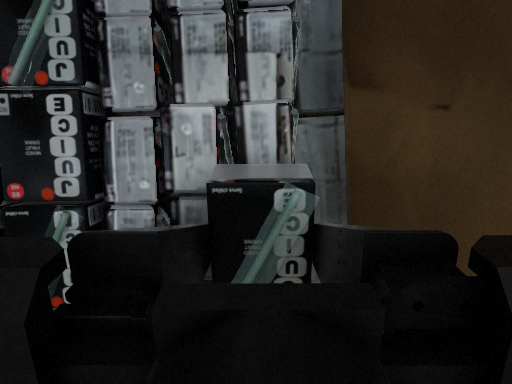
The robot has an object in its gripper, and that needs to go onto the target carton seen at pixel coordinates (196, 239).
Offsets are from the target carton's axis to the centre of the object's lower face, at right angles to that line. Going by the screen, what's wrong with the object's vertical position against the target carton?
It's high
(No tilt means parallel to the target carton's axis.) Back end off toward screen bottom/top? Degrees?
Toward screen bottom, 11°
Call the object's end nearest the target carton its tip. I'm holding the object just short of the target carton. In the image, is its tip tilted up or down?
Up
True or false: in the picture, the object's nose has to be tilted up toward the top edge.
False
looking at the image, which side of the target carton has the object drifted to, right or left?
right
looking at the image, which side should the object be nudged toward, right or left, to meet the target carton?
left
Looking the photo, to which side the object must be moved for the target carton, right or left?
Left
